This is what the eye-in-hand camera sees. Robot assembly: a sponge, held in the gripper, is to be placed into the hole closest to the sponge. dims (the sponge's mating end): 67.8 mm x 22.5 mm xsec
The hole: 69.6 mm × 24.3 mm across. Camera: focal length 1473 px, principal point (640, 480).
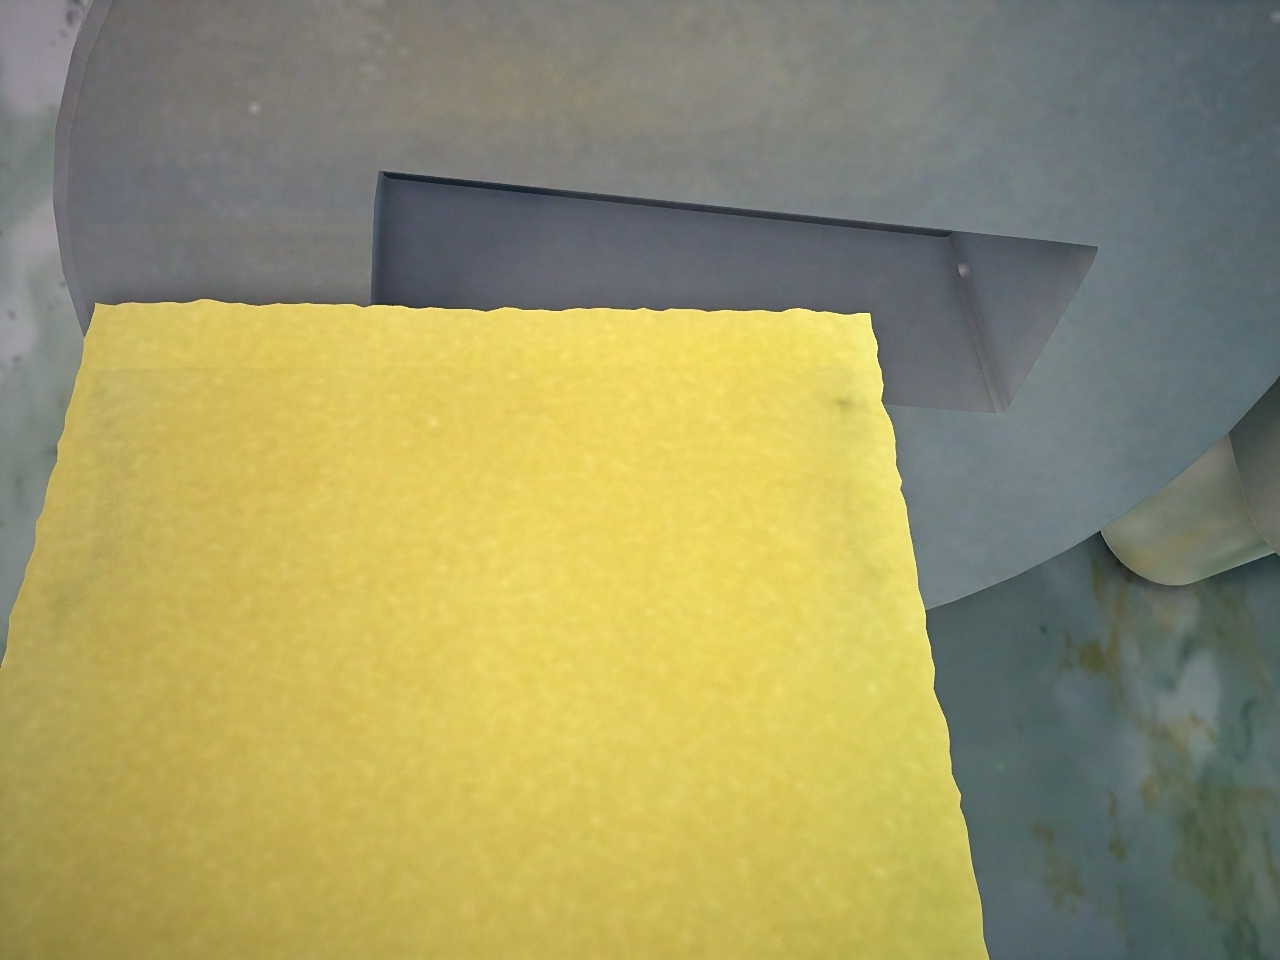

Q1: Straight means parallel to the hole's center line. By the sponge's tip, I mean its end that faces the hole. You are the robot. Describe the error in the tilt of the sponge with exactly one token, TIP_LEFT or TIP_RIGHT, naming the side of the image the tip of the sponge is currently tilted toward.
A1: TIP_RIGHT
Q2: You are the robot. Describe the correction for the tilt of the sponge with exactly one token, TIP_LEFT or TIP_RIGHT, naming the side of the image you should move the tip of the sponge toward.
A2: TIP_LEFT
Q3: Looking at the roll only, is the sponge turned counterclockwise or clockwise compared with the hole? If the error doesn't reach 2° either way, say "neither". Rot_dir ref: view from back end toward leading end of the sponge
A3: Counterclockwise
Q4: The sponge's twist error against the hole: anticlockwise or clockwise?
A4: The twist error is anticlockwise.
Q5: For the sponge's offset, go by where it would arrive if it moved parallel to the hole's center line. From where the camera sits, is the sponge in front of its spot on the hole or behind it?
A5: in front
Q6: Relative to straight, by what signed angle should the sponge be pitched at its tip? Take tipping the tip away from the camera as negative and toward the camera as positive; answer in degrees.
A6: -5°
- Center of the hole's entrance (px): (726, 304)
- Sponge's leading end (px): (493, 378)
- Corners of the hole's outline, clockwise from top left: (377, 168), (1101, 246), (1008, 414), (364, 361)
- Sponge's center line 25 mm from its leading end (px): (487, 614)
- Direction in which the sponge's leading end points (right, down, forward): [-0.04, -0.82, 0.57]
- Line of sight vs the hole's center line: 44°
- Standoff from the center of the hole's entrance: 1.05 cm
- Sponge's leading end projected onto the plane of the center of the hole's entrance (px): (493, 300)
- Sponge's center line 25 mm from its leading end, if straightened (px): (494, 598)
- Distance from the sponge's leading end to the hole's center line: 2.30 cm
